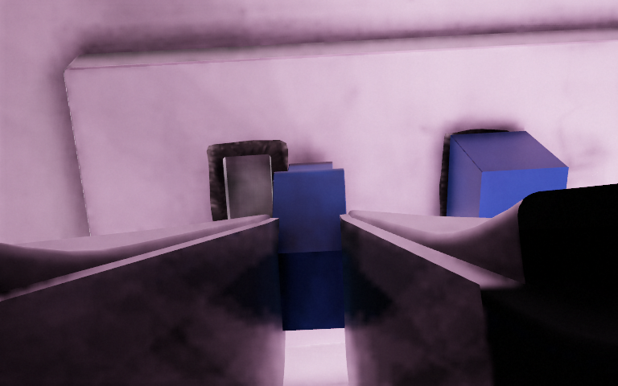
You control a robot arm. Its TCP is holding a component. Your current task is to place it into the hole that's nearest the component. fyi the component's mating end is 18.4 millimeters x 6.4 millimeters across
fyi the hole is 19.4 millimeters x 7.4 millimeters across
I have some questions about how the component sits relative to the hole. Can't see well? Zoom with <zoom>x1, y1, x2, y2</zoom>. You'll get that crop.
<zoom>140, 50, 470, 380</zoom>
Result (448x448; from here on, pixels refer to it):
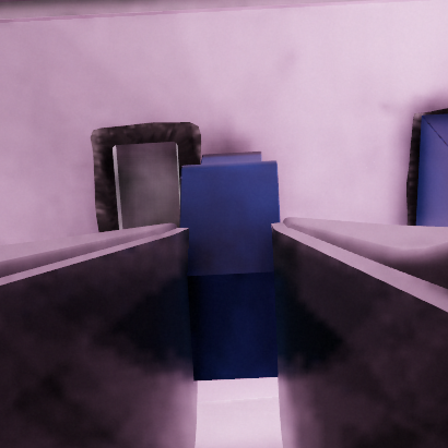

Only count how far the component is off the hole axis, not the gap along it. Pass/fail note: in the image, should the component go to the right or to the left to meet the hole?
To the left

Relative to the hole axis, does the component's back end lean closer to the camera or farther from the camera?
Closer

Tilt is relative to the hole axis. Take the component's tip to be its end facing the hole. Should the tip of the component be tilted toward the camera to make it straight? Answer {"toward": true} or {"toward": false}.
{"toward": true}

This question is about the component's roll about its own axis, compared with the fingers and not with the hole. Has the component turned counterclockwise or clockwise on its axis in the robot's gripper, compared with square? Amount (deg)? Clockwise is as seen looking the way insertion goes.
1° counterclockwise

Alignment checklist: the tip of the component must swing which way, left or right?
left

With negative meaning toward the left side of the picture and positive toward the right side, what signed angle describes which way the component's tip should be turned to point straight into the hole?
-5°

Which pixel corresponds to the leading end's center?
[236, 233]

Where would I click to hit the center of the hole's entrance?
[150, 222]

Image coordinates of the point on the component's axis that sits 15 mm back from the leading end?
[235, 280]

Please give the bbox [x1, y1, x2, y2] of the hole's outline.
[111, 140, 186, 299]

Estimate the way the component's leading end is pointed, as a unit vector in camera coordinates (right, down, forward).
[0.02, -0.26, 0.96]

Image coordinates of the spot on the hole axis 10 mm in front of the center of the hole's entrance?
[151, 261]

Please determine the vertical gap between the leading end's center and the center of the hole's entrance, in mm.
4.2

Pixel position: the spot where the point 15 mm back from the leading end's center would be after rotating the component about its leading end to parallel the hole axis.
[251, 298]

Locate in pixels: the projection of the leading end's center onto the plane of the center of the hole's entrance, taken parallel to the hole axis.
[233, 218]
